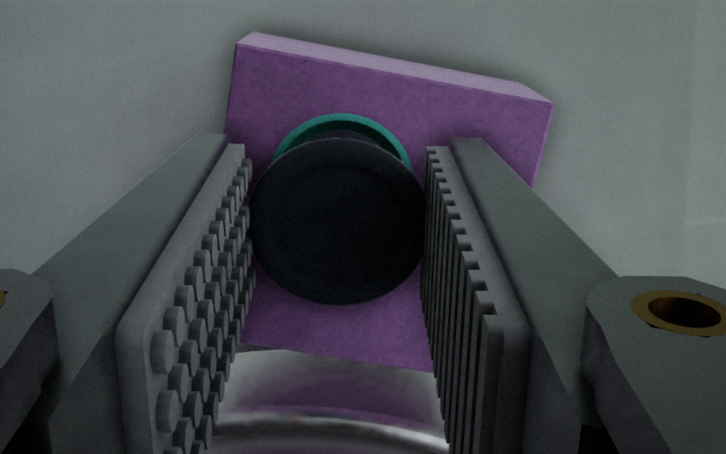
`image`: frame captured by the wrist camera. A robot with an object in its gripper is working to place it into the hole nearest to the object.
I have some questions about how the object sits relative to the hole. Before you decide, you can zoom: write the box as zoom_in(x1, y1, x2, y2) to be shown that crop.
zoom_in(210, 50, 520, 360)
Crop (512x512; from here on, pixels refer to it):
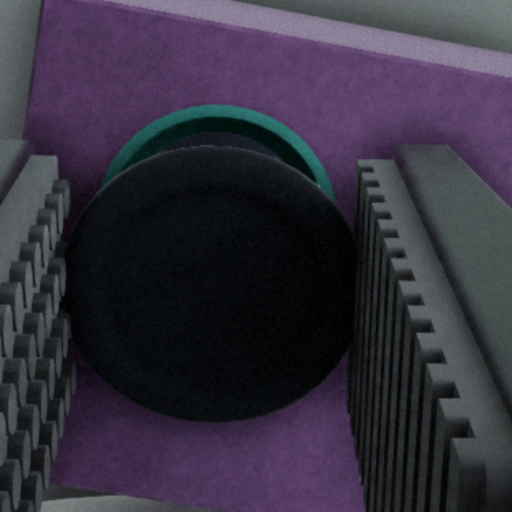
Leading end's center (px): (216, 213)
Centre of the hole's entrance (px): (216, 225)
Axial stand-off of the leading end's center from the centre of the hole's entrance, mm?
Can't tell exactly when looking along the axis: roughly 0 to 5 mm. A side view would help.
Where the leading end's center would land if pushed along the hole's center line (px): (216, 208)
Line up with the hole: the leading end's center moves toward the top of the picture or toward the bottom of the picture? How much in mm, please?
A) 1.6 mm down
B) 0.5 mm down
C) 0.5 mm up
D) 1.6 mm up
A
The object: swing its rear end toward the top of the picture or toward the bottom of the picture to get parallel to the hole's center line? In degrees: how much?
Up, 9°
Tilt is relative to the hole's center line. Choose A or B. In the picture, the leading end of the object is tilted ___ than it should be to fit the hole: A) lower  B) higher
B
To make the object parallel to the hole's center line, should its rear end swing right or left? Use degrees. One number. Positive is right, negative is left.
+1
